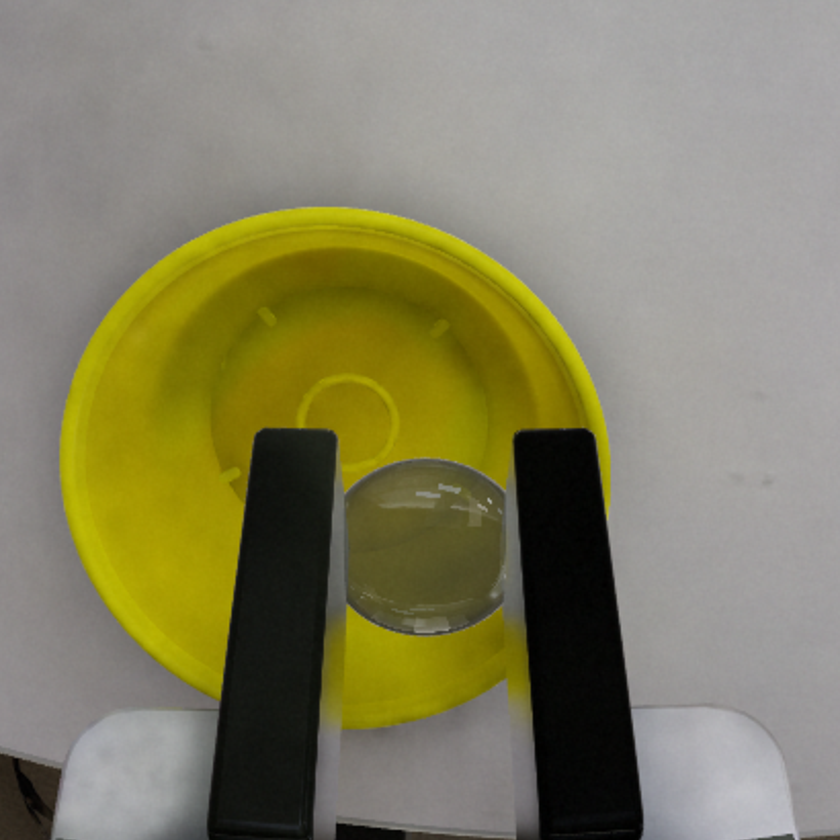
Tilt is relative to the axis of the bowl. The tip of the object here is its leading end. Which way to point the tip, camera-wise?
Away from the camera.
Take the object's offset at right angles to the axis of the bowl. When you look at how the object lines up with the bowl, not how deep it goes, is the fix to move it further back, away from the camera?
No
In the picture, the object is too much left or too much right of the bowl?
Too much right
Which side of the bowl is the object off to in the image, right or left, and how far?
Right, 10 mm
